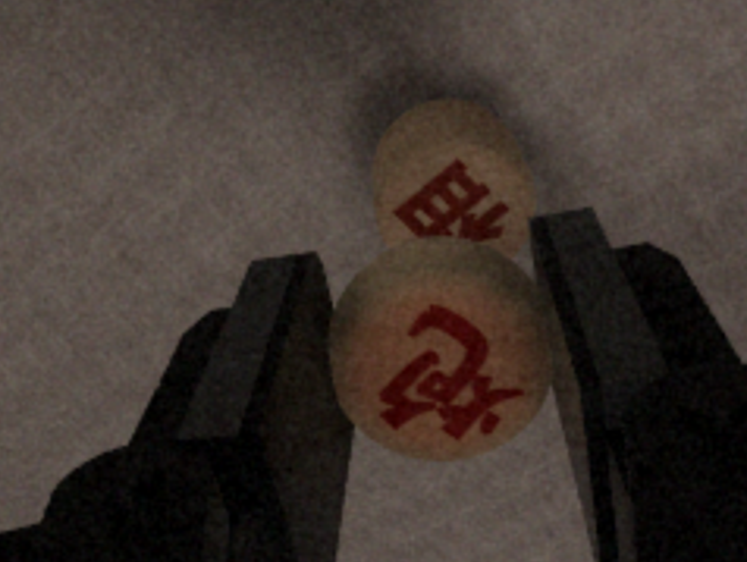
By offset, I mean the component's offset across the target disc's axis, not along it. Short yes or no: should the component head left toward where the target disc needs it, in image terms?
No

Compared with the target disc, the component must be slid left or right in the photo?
Right

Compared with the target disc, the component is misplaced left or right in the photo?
Left

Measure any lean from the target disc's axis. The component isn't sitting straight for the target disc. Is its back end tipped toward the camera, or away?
Toward

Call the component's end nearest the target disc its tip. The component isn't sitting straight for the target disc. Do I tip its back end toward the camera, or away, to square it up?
Away

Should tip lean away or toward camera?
toward

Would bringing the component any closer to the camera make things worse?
Yes

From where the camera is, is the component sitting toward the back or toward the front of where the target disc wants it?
front

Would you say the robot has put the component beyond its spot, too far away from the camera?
No
